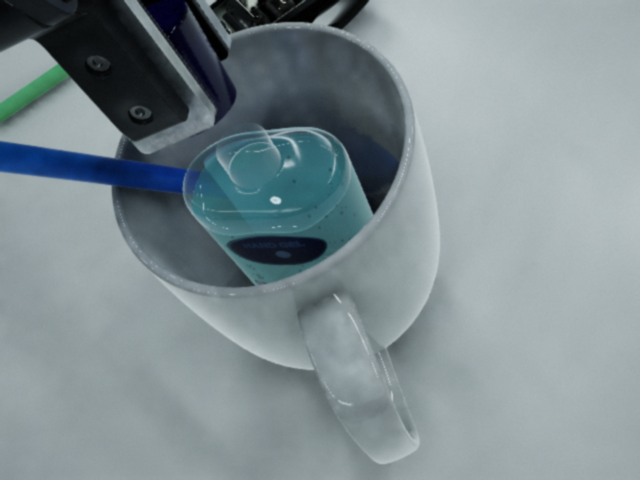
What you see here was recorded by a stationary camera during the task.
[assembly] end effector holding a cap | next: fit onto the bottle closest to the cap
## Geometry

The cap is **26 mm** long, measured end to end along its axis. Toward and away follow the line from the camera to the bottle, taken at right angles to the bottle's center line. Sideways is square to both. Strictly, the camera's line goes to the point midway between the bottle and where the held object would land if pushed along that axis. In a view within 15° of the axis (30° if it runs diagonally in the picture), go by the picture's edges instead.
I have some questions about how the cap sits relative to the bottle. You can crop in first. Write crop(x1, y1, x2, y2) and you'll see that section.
crop(90, 10, 330, 250)
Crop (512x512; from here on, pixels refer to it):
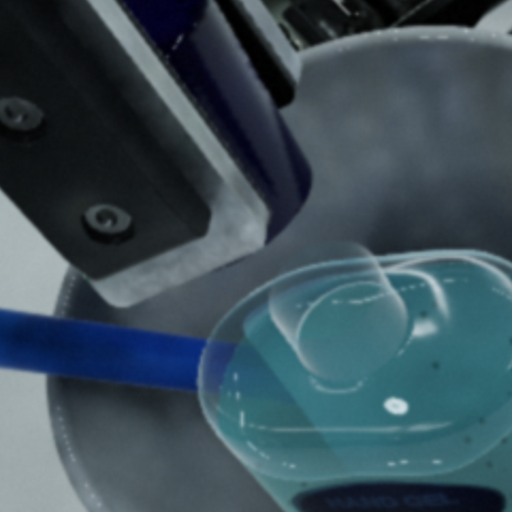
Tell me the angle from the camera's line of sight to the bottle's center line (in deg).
39.5
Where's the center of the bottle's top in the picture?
[350, 333]
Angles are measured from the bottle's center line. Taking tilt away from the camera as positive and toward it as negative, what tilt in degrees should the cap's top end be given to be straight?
-14.9°
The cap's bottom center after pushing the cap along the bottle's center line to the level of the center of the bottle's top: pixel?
[300, 313]
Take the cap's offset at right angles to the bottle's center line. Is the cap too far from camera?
Yes
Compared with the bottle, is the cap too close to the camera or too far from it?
Too far
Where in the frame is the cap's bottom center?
[231, 211]
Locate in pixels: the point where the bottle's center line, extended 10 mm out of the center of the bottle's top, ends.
[322, 291]
